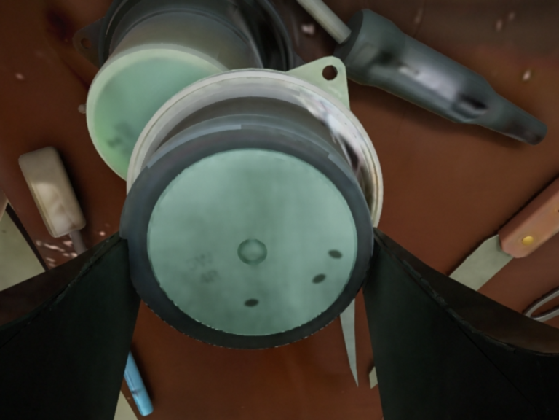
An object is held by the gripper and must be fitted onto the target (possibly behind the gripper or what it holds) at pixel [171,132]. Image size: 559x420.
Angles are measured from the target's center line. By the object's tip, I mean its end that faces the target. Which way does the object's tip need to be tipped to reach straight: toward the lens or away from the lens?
Toward the lens, by 13°.

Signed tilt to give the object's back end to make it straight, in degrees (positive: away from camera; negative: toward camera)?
+13°

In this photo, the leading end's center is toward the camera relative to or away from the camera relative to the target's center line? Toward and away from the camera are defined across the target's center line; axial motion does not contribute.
away

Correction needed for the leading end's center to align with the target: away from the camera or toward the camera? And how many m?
toward, 0.0018 m

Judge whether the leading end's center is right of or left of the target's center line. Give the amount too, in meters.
right, 0.0302 m

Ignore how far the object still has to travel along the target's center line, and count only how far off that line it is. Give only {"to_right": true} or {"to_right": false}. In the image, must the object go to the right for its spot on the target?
{"to_right": false}

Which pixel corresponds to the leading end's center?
(255, 194)

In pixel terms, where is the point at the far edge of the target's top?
(158, 198)

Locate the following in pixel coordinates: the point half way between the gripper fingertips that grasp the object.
(254, 220)

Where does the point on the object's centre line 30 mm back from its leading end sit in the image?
(252, 240)

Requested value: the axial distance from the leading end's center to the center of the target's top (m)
0.0188 m

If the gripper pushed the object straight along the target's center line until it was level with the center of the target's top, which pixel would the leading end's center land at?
(260, 161)

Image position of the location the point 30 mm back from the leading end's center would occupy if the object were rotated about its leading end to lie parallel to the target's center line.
(247, 262)
